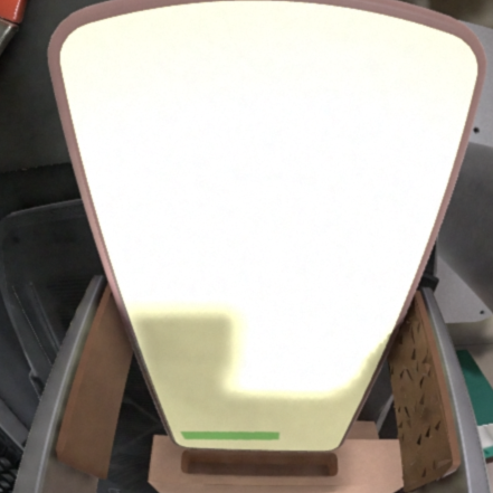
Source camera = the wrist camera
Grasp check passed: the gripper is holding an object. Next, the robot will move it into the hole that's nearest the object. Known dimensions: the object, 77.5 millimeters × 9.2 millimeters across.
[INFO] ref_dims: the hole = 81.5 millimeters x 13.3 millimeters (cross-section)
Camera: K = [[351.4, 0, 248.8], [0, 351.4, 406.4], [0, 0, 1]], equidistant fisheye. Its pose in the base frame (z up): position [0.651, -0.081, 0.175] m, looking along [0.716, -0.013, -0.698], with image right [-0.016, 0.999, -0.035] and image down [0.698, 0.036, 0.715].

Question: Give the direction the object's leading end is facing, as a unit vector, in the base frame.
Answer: [0.98, 0.01, -0.22]
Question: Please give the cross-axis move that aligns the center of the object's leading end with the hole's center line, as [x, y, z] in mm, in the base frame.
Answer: [0.7, 2.6, 2.4]
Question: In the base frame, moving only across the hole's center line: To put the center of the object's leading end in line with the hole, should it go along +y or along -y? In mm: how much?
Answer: +y, 2.6 mm
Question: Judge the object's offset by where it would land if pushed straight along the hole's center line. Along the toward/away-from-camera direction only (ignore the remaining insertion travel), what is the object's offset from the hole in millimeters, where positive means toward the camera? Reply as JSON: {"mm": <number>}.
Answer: {"mm": -2.4}
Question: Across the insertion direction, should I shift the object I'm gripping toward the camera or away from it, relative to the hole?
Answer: I should shift it toward the camera.
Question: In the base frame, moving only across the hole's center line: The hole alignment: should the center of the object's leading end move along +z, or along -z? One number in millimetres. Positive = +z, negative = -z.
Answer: 2.4
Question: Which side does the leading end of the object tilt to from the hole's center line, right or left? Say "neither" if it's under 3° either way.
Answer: neither
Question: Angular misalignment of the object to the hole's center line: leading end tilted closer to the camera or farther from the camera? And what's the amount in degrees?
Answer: Closer, 5°
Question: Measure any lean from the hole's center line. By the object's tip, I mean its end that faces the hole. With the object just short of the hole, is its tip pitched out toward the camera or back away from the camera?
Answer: Out toward the camera
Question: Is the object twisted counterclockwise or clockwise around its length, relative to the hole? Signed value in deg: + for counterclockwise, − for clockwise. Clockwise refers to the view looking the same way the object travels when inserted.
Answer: -1
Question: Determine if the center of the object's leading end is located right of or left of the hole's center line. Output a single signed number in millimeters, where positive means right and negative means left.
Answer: -2.7
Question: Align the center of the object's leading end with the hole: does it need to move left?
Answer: No
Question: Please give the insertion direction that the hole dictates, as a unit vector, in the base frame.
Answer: [0.96, 0.00, -0.29]
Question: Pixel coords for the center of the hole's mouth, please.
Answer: [259, 463]
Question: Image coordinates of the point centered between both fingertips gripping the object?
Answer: [261, 308]
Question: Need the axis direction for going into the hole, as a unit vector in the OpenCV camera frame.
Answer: [-0.01, 0.46, 0.89]
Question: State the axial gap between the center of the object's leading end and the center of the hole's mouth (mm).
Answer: 21.1 mm
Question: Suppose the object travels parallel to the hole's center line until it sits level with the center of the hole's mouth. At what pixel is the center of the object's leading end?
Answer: [255, 458]
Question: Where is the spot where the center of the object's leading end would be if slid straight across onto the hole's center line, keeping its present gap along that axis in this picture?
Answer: [261, 449]
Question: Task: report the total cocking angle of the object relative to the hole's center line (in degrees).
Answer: 5°
